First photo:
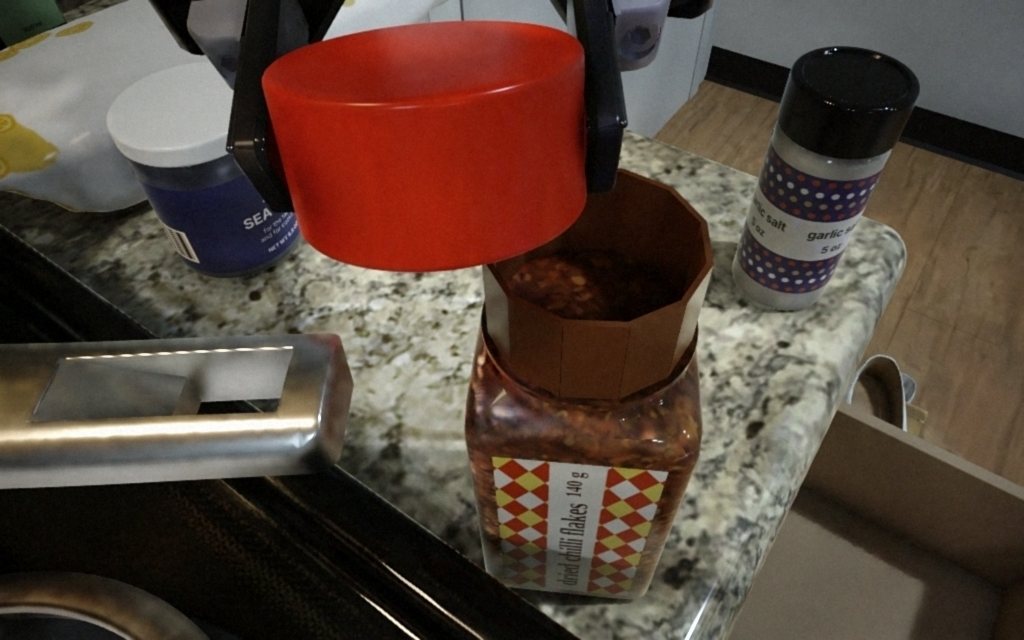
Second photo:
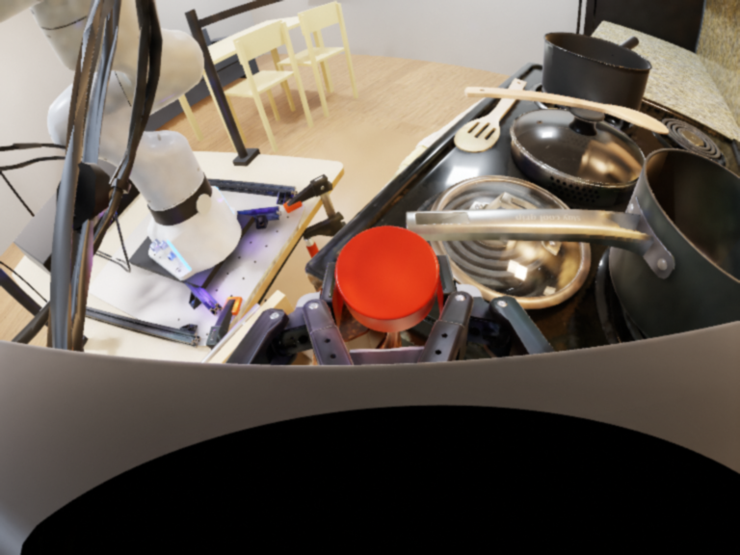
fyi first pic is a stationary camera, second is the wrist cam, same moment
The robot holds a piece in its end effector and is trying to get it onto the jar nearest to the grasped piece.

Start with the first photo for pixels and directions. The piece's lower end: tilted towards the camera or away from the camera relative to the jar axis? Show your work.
Lower end at (443, 205)
20 mm back along its center line: (429, 103)
If it were straight, that would be at (431, 117)
The difference has a component of 18.2 px away from the camera
At about 3.32 px/mm, that's 18.2 / 3.32 = 5.5 mm
Its tail end leans asin(5.5 / 20) = 16° that way, so its lower end points towards the camera
Final answer: Towards
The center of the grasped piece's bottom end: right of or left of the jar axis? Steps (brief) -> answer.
Lower end at (443, 205), jar at (595, 238)
Gap along the axis ≈ 13.1 mm
Pushed straight on, it lands at (450, 253)
Its miss has a component of 145.7 px left
Scale that way ≈ 4.74 px/mm
Offset = 145.7 / 4.74 = 30.7 mm
Final answer: Left
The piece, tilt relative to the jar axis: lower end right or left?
Right
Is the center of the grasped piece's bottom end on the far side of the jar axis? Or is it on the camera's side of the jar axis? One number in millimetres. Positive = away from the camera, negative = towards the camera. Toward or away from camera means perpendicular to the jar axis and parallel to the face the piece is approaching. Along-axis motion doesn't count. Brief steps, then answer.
The first photo: lower end at (443, 205), jar at (595, 238)
The second photo: lower end at (389, 288), jar at (342, 307)
Let g be the gap along the axis, d the offset away from the first photo's camera, and s the offset to the right in the first photo
s ≈ -30.7 mm
In the first photo it looks 4.1 mm out along the axis: 0.72 g + 0.68 d + 0.1 s = 4.1
In the second photo it looks 0.7 mm out along the axis: 0.58 g - 0.76 d + 0.31 s = 0.7
Solving: g = 13.2 mm, d = -3.4 mm
Final answer: -3.4
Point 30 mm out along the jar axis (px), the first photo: (607, 116)
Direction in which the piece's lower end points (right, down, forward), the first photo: [0.07, 0.82, 0.57]
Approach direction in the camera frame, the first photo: [0.03, 0.63, 0.77]
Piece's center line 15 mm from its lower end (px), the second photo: (388, 279)
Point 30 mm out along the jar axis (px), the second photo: (332, 279)
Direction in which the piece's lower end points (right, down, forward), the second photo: [0.11, 0.37, 0.92]
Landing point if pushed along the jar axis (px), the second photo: (391, 300)
